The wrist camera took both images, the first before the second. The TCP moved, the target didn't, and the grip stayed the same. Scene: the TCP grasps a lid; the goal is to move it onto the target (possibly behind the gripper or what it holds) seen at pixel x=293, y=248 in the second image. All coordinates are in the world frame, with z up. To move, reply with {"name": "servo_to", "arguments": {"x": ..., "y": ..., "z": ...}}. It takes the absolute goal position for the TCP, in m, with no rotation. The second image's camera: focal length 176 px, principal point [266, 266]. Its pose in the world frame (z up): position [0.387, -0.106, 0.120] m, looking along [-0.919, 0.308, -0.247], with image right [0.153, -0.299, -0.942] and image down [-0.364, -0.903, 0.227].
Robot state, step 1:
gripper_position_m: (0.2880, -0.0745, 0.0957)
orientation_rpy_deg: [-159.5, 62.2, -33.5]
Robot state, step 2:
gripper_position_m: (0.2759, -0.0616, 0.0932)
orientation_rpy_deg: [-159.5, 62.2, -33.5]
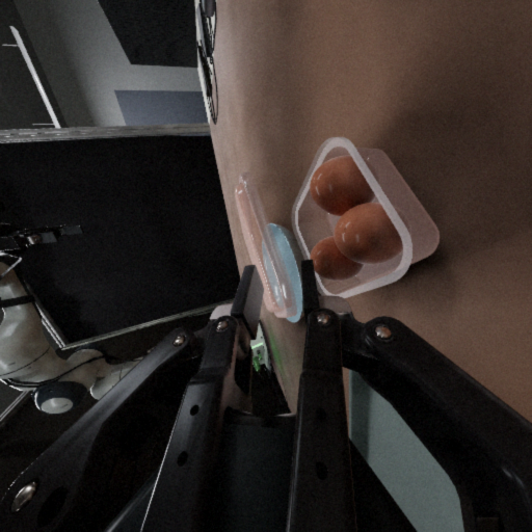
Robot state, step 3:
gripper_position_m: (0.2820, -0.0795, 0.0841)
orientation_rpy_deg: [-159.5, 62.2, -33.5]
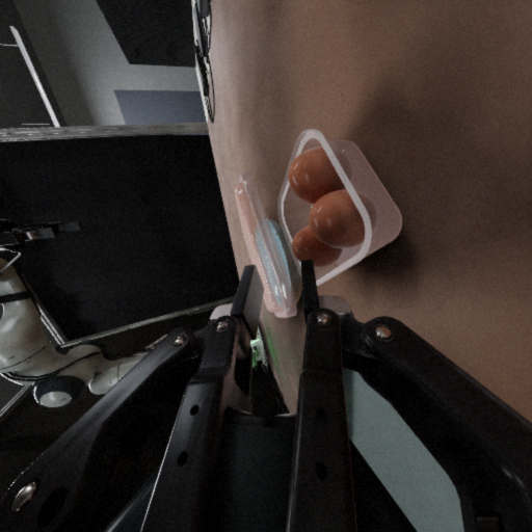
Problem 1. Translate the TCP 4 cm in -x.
{"name": "servo_to", "arguments": {"x": 0.2420, "y": -0.0795, "z": 0.0841}}
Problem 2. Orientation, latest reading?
[-159.5, 62.2, -33.5]
